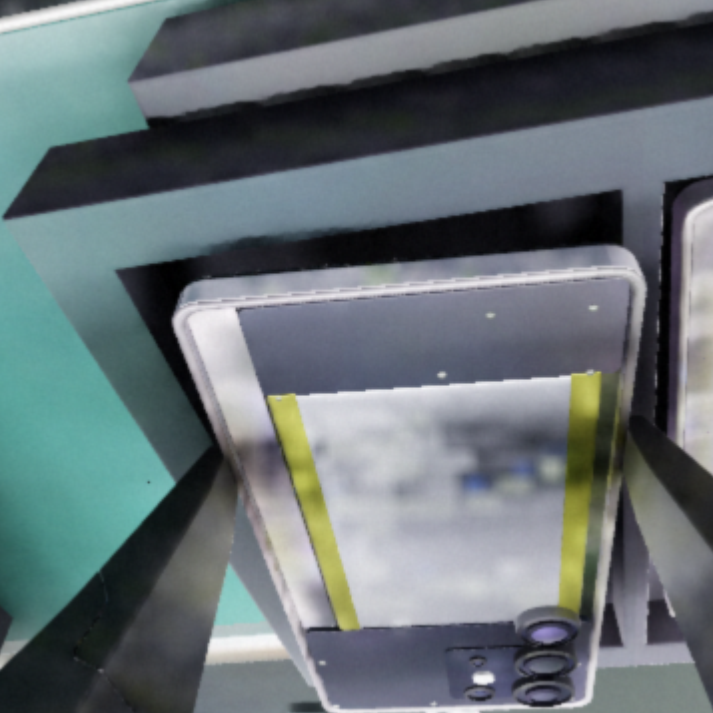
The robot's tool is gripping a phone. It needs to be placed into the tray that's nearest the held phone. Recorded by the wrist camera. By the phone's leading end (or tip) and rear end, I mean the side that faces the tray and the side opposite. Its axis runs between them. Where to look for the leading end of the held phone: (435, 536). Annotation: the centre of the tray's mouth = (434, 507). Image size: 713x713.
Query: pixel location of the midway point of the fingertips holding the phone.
(431, 439)

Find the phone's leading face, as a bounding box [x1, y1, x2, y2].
[175, 236, 635, 692]

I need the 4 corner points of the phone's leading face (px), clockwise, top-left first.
(175, 277), (635, 236), (583, 684), (330, 692)

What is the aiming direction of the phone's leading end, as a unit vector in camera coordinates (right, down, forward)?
[0.02, -0.60, 0.80]

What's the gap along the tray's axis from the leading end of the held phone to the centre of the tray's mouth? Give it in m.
0.0097 m

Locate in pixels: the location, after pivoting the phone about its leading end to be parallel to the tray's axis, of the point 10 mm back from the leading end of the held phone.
(437, 577)

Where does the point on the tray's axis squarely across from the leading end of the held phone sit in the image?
(436, 544)

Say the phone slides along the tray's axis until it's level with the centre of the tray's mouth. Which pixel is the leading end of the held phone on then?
(433, 499)

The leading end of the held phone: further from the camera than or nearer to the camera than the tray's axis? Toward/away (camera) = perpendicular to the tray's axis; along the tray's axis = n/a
Nearer

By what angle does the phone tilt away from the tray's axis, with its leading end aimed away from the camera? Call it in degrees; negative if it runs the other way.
1

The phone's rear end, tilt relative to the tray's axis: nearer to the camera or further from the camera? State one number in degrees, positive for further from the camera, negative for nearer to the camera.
-1

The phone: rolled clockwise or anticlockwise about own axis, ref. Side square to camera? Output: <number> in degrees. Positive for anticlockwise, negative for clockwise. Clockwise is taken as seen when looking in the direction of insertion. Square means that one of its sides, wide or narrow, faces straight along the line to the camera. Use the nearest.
2

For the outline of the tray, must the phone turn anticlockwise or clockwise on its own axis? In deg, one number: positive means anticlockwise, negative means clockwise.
5

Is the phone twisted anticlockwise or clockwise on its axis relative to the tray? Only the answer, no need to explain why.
Clockwise

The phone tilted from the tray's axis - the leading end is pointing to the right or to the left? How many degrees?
0°

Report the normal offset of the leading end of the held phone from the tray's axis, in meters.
0.0038 m
